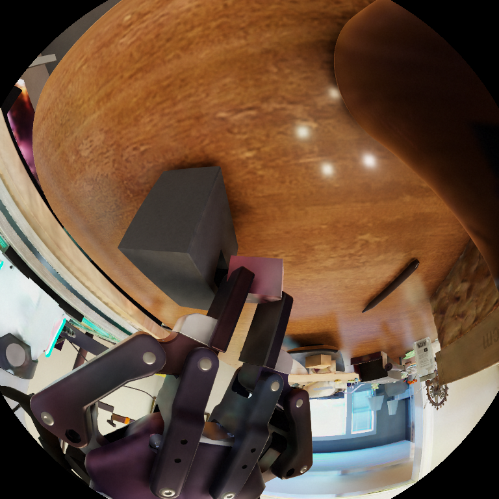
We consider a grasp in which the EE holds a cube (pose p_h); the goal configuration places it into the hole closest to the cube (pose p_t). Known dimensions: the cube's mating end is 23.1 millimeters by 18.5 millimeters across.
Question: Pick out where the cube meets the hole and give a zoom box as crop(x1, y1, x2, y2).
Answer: crop(160, 190, 310, 340)
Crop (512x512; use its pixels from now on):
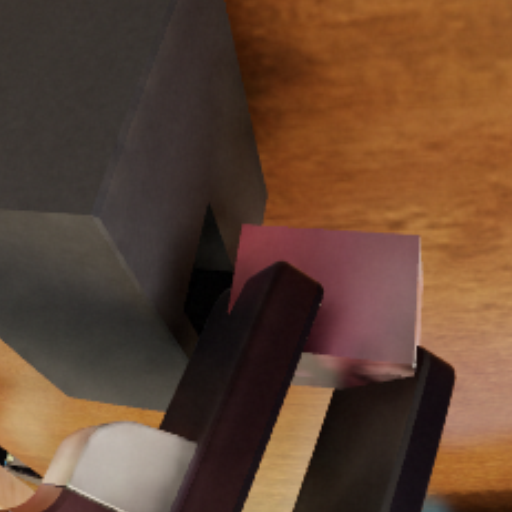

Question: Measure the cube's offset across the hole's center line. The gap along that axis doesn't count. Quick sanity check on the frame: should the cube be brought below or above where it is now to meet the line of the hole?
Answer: Above

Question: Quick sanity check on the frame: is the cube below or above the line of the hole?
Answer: Below

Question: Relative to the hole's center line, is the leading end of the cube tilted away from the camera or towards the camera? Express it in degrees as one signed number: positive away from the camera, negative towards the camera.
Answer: +1

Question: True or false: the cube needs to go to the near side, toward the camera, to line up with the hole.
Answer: False

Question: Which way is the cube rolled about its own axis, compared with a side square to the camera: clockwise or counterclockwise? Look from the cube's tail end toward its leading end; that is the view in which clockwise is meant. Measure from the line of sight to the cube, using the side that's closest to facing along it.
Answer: Clockwise

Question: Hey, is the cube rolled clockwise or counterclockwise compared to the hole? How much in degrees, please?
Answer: Counterclockwise, 6°
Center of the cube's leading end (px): (248, 308)
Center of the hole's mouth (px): (212, 288)
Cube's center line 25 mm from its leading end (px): (410, 319)
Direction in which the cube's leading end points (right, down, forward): [-0.99, -0.04, 0.16]
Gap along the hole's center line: 8.3 mm
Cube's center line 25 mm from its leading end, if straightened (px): (410, 320)
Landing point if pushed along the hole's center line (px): (197, 304)
